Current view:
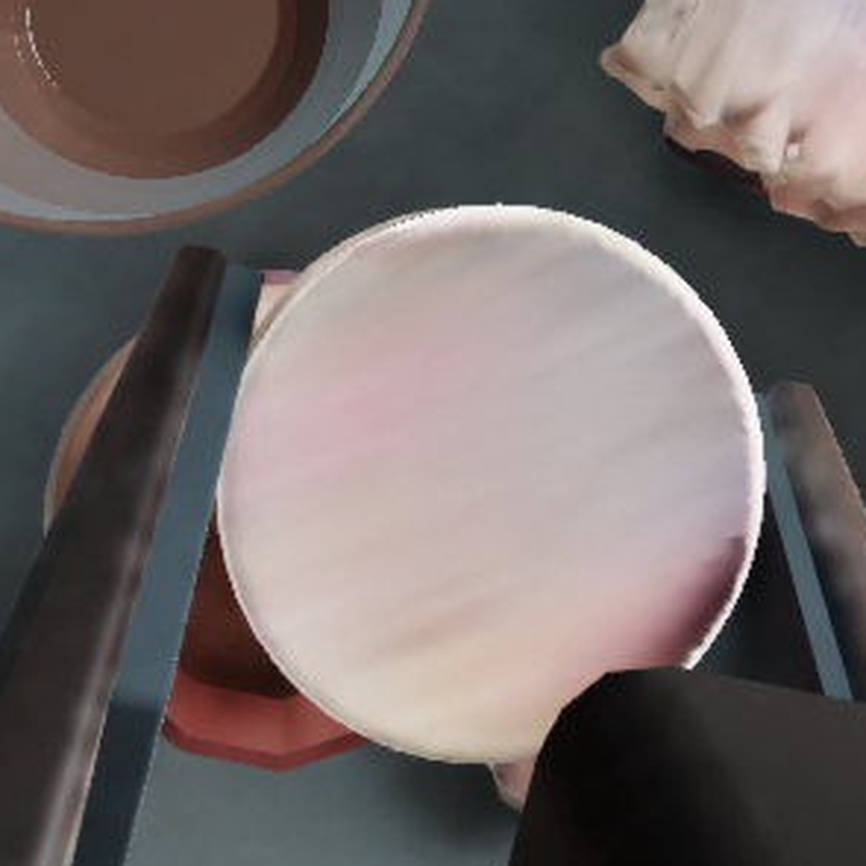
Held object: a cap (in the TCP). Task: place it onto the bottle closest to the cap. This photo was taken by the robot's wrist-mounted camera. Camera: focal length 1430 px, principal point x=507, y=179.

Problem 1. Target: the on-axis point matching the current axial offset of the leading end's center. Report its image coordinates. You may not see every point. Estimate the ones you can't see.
x=285, y=585
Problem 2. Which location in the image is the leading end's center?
x=465, y=445
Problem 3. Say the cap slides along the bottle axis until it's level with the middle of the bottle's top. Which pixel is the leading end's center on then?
x=455, y=435
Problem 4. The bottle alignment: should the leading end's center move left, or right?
left
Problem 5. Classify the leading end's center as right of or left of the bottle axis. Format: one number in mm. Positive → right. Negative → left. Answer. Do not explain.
15.2
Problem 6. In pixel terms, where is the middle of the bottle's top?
x=284, y=568
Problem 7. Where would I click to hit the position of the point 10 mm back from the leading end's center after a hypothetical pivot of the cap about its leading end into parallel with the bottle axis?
x=482, y=463
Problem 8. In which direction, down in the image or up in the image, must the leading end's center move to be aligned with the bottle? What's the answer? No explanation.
down
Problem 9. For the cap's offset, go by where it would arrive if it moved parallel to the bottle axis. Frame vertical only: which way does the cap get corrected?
Toward the bottom
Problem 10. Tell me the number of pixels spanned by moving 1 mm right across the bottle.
11.5
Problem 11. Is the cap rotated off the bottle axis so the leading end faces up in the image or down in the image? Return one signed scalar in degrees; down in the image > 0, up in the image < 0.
-1
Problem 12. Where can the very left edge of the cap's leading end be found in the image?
x=222, y=451
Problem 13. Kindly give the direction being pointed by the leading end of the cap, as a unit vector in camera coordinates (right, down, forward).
[-0.17, 0.03, 0.98]
